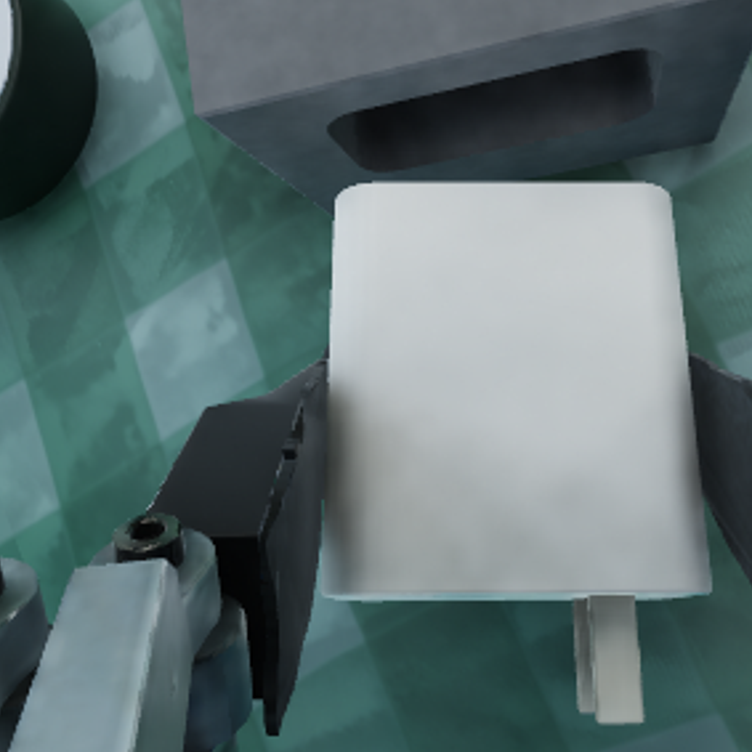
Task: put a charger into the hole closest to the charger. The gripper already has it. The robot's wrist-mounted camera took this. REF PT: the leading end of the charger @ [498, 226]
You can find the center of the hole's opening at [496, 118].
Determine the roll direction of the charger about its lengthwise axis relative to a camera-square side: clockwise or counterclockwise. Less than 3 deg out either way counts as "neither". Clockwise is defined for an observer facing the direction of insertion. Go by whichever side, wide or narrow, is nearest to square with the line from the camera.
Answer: Clockwise

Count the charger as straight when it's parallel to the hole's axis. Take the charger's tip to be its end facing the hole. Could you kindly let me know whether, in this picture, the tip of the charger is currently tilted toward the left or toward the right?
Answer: The tip is tilted toward the right.

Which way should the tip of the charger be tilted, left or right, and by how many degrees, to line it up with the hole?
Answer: Left, 6 degrees

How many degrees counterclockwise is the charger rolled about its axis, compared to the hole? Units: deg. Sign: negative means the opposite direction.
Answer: -13

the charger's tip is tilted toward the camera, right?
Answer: no

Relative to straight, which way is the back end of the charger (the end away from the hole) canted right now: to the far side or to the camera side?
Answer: Camera side

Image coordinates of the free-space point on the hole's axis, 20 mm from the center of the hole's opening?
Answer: [514, 234]

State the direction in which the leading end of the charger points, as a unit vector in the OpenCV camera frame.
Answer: [-0.01, -0.95, 0.31]

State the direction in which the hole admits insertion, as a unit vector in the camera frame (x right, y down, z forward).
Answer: [-0.14, -0.99, 0.08]

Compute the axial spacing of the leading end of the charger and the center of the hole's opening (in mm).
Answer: 18

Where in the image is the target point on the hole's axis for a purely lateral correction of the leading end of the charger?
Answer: [512, 223]

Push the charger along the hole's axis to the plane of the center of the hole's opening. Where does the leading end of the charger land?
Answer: [482, 121]
